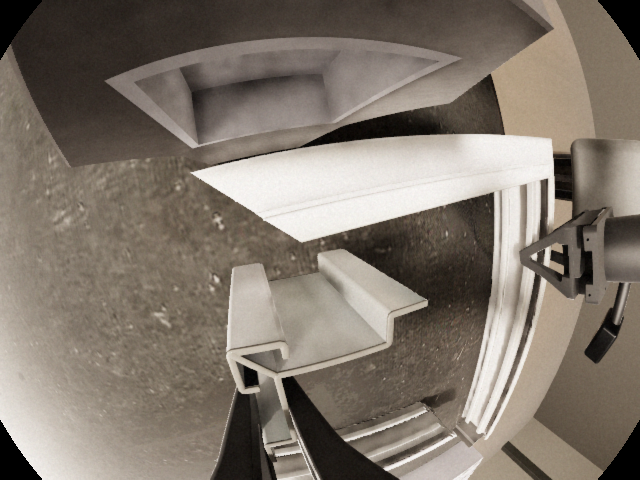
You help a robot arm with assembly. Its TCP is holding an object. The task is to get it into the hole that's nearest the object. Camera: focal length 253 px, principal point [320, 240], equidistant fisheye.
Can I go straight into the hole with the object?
Not yet. Swing the object's rear end 5° right, pivoting on its leading end. Shift the object 2.1 mm right and 7.1 mm to the near side. Then guide it straight in.
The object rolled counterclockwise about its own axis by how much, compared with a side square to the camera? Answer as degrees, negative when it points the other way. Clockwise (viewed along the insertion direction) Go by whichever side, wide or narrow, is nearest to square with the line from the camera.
-12
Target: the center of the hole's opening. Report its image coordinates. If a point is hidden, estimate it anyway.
[278, 106]
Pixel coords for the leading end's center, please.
[305, 281]
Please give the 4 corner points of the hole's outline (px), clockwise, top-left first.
[133, 82], [439, 61], [331, 121], [198, 144]
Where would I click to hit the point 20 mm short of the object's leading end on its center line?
[311, 334]
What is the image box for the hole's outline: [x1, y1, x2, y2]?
[133, 61, 439, 144]
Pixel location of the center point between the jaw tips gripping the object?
[266, 383]
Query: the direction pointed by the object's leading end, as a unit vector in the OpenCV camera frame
[-0.09, -0.97, -0.23]
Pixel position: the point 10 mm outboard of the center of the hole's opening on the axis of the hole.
[285, 142]
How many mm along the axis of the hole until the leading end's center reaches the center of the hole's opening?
51.1 mm
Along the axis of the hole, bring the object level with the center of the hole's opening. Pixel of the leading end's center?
[272, 114]
